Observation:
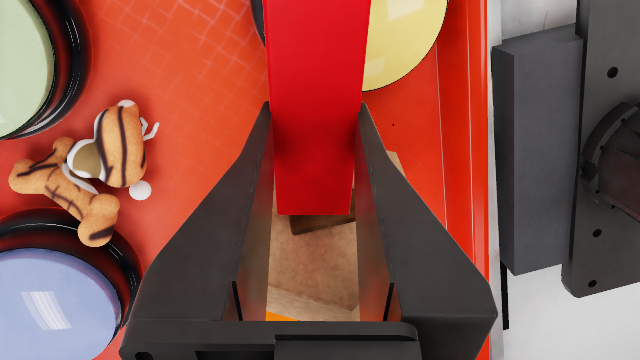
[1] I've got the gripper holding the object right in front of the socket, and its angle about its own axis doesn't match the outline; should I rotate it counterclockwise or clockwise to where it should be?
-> Rotate it 11° counterclockwise.
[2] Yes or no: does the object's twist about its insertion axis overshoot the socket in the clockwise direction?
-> Yes
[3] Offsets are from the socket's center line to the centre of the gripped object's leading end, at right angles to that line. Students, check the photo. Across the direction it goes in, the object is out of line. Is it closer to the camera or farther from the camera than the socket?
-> Farther
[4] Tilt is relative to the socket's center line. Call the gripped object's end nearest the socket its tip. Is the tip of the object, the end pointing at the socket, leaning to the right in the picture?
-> No
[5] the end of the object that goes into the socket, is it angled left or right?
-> left
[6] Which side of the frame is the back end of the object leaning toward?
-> Right
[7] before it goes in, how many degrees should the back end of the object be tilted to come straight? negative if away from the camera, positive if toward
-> +9°
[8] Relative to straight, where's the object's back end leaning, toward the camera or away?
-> It's leaning away from the camera.
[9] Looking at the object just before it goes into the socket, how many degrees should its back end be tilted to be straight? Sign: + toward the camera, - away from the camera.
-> +9°
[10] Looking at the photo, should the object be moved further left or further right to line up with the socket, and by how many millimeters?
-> Further right, 4.2 mm
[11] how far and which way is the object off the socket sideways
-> 4.2 mm left
